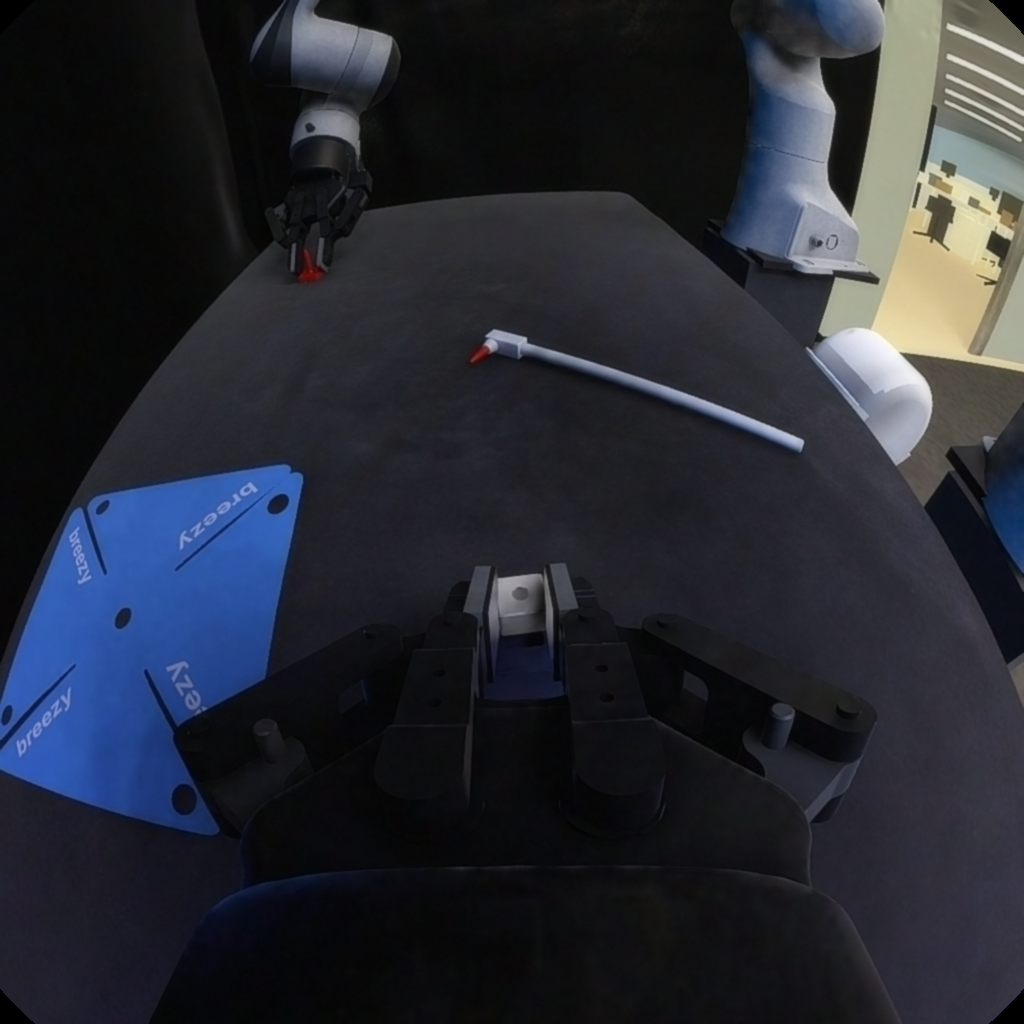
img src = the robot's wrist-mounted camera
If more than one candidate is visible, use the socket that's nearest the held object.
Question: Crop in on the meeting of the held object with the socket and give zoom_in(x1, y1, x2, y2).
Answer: zoom_in(470, 550, 590, 670)
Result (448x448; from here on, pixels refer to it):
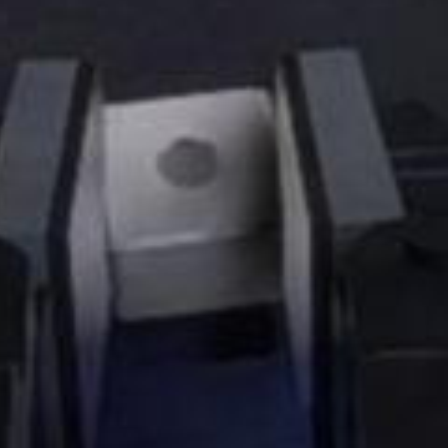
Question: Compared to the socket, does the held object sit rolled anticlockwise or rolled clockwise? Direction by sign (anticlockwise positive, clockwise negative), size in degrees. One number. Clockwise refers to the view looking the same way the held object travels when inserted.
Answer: 5
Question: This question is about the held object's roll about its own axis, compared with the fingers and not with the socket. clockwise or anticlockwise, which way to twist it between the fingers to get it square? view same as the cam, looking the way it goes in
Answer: clockwise
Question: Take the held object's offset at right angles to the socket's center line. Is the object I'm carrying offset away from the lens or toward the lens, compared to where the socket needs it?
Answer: It's offset away from the lens.
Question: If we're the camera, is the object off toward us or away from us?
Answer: away from us
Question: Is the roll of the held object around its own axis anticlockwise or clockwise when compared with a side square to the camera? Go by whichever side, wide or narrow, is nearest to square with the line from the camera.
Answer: Anticlockwise
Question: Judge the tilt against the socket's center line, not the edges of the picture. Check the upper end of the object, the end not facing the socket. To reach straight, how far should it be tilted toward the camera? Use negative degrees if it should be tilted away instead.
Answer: 8°
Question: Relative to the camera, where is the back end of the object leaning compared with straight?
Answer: Away from the camera
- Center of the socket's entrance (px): [180, 279]
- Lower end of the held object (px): [194, 241]
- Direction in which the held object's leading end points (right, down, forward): [0.06, 0.75, 0.66]
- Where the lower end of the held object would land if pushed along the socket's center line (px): [195, 253]
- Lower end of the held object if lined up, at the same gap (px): [179, 267]
